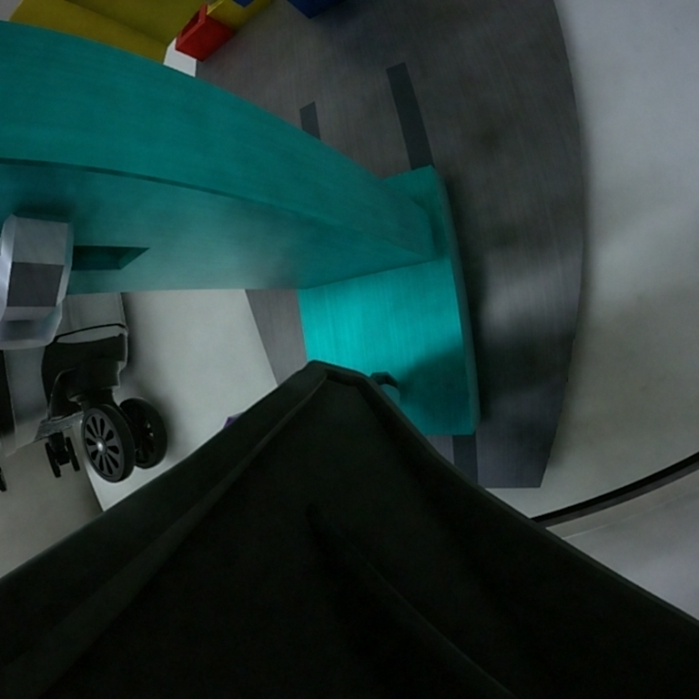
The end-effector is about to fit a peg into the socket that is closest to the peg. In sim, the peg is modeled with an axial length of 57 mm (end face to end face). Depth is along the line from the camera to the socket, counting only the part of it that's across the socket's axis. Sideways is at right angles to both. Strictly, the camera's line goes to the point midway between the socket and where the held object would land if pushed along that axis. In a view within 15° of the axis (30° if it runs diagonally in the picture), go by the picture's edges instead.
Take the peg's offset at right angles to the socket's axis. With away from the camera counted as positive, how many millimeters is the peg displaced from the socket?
-2.5 mm

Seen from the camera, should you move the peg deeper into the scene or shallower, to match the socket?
Deeper

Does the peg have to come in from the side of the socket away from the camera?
No

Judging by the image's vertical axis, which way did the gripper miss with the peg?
Down

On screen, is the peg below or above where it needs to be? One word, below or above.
below

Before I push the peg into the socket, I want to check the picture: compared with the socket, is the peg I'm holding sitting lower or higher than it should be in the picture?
lower
